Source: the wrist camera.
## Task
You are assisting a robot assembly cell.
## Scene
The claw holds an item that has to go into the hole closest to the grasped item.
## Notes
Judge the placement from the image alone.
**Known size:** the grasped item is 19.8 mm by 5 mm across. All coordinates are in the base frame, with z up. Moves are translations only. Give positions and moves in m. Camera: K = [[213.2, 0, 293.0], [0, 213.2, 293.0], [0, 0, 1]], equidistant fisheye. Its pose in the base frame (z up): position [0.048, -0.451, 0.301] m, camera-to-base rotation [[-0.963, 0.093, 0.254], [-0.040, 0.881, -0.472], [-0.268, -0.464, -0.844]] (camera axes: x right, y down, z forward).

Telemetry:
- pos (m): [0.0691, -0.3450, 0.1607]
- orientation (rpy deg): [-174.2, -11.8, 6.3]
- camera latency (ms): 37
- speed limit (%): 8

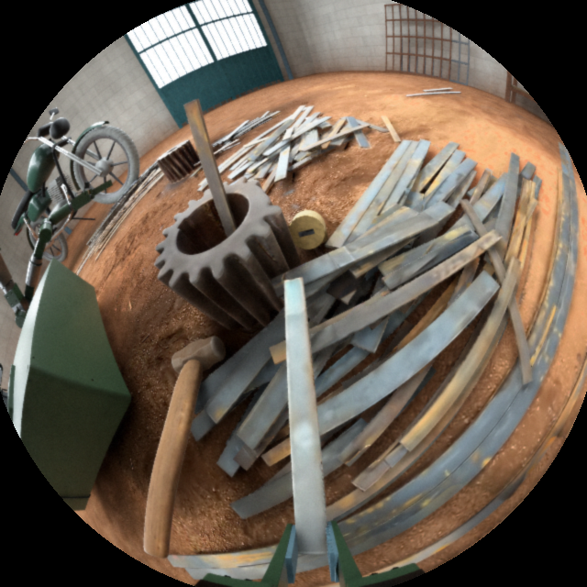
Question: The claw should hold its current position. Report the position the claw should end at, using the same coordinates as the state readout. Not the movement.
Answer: [0.0691, -0.3450, 0.1607]
